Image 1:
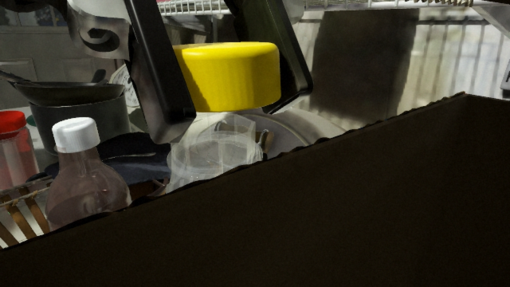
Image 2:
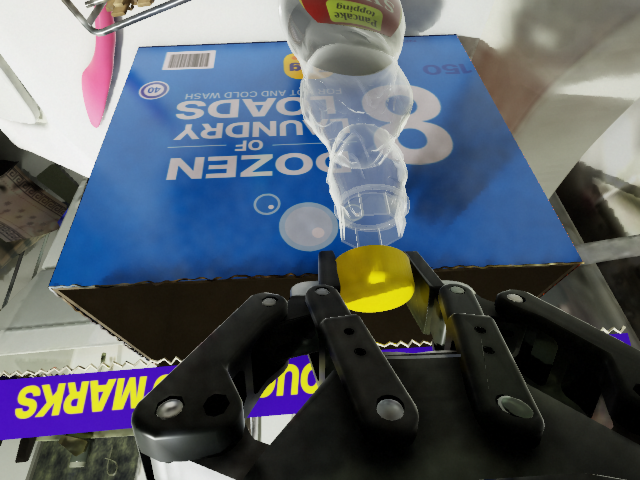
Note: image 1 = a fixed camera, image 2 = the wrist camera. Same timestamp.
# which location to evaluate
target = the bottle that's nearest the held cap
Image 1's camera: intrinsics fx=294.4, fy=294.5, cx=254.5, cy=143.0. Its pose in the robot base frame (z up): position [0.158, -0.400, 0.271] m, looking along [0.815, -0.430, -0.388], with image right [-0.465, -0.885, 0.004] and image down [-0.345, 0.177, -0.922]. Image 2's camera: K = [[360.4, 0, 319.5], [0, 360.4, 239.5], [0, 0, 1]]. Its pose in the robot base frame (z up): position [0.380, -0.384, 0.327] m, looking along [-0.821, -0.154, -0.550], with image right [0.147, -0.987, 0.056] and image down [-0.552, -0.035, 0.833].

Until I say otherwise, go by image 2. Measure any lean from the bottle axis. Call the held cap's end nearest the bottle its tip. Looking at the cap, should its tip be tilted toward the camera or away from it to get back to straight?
toward

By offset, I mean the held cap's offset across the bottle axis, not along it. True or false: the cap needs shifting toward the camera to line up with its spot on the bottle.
True

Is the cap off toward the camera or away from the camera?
away from the camera

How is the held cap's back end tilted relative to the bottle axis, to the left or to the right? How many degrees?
0°
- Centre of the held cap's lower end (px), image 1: (222, 98)
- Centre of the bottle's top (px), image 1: (213, 124)
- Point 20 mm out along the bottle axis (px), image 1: (210, 67)
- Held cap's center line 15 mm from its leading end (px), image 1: (218, 47)
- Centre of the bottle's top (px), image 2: (372, 232)
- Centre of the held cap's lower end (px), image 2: (370, 266)
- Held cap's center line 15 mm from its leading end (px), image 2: (374, 295)
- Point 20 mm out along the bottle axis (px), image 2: (379, 271)
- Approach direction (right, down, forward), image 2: [-0.06, -0.83, 0.55]
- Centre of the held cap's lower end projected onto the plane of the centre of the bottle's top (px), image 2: (367, 244)
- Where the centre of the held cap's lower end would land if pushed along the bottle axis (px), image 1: (224, 133)
